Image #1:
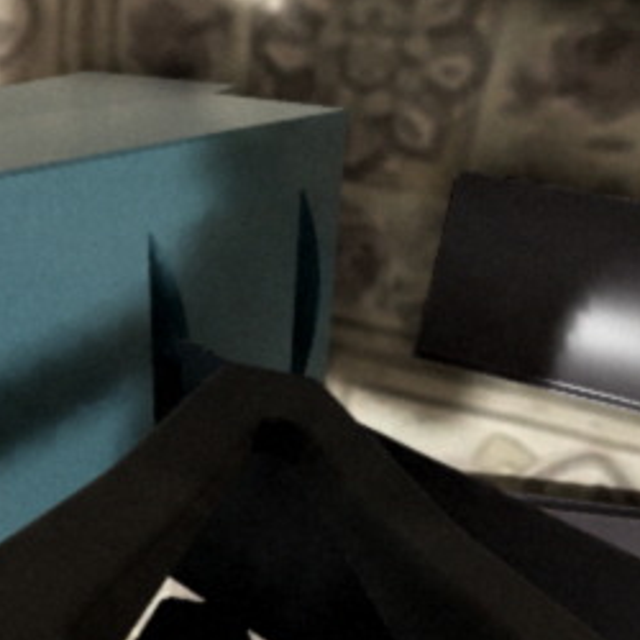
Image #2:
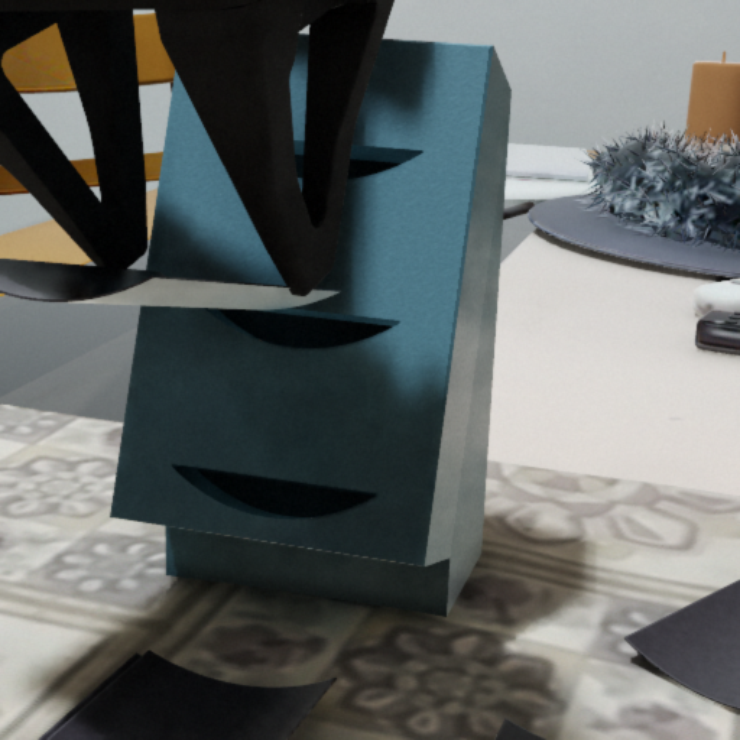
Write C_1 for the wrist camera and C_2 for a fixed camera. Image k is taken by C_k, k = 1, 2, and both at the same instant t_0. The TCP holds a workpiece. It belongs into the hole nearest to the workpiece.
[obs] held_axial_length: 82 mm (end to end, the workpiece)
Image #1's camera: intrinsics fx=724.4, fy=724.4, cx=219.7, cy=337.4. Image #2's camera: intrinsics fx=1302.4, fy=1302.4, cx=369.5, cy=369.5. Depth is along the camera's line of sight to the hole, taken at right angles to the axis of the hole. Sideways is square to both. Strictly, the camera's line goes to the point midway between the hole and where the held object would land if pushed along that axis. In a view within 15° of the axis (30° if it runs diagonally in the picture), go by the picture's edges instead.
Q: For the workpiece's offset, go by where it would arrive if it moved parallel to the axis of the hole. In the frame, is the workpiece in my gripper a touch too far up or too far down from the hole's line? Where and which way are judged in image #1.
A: down
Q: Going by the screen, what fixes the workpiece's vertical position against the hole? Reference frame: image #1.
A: Bring it higher
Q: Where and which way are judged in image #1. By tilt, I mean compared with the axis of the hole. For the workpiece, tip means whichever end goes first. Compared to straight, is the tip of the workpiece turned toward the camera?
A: Yes
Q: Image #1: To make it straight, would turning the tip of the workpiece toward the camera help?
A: No
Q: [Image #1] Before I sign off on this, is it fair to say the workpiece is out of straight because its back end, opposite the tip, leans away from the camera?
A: Yes
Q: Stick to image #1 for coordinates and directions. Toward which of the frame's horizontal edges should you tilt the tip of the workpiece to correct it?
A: Toward the bottom edge
